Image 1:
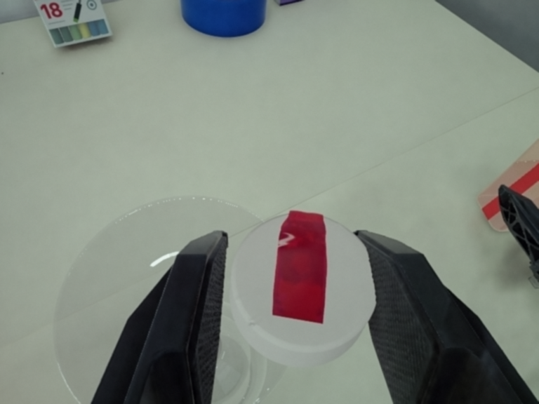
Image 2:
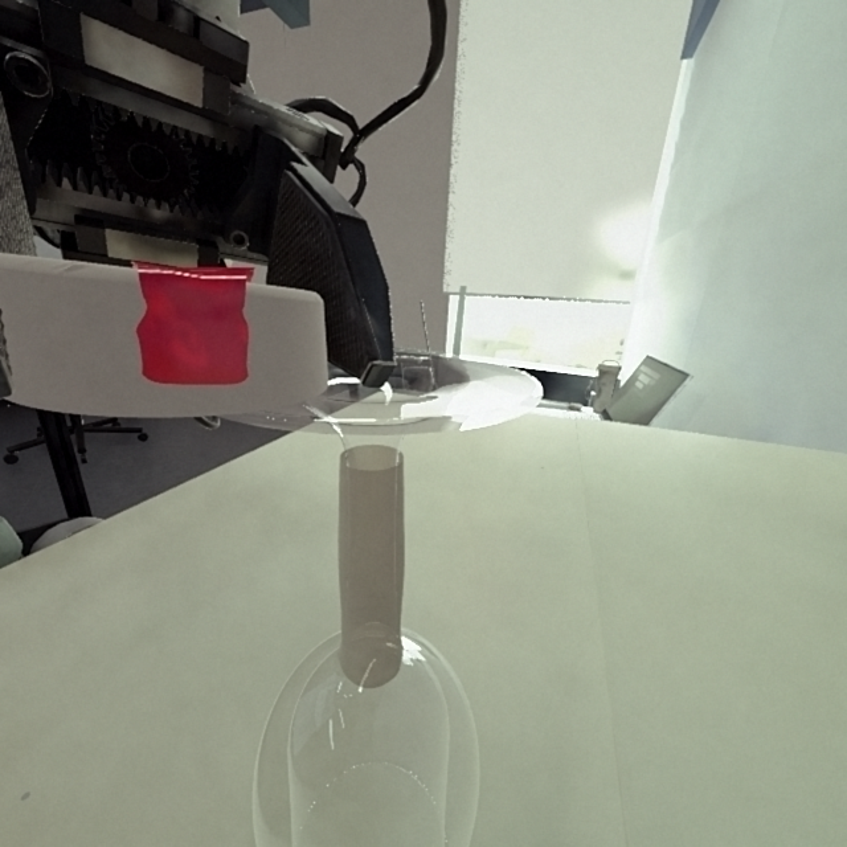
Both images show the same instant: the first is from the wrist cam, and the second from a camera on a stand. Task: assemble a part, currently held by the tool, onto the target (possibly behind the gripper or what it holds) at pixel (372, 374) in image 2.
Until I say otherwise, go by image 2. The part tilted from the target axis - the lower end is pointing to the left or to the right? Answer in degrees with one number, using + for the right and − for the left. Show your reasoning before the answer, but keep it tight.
Lower end at (192, 378)
10 mm back along its center line: (187, 311)
If it were straight, that would be at (182, 310)
The difference has a component of 5.6 px to the right
At about 7.94 px/mm, that's 5.6 / 7.94 = 0.7 mm
Its top leans asin(0.7 / 10) = 4° that way, so its lower end points to the left
Answer: -4
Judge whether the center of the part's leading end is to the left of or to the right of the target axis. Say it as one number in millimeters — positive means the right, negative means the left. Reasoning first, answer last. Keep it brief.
Lower end at (192, 378), target at (372, 374)
Gap along the axis ≈ 2.4 mm
Pushed straight on, it lands at (194, 393)
Its miss has a component of 174.6 px to the left
Scale that way ≈ 5.74 px/mm
Offset = 174.6 / 5.74 = 30.4 mm
Answer: -30.4
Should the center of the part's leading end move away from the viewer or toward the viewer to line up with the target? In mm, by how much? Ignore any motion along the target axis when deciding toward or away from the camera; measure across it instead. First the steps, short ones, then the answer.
Image 2: lower end at (192, 378), target at (372, 374)
Image 1: lower end at (299, 292), target at (184, 295)
Let g be the gap along the axis, d the offset away from image 2's camera, and s the offset to the right in image 2
s ≈ -30.4 mm
In image 2 it looks -1.3 mm out along the axis: 0.98 g + 0.19 d + 0.04 s = -1.3
In image 1 it looks -11.4 mm out along the axis: 0.33 g - 0.66 d + 0.67 s = -11.4
Solving: g = 2.3 mm, d = -12.4 mm
Answer: Away, 12.4 mm
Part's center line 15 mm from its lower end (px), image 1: (305, 271)
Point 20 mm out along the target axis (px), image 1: (175, 269)
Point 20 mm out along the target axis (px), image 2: (373, 272)
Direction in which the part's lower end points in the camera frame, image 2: [-0.11, 0.95, 0.30]
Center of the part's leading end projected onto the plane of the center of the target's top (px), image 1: (297, 294)
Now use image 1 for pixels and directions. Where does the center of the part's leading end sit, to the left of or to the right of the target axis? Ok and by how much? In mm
Right, 32.8 mm
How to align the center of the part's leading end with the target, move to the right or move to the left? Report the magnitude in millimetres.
Left, 32.8 mm
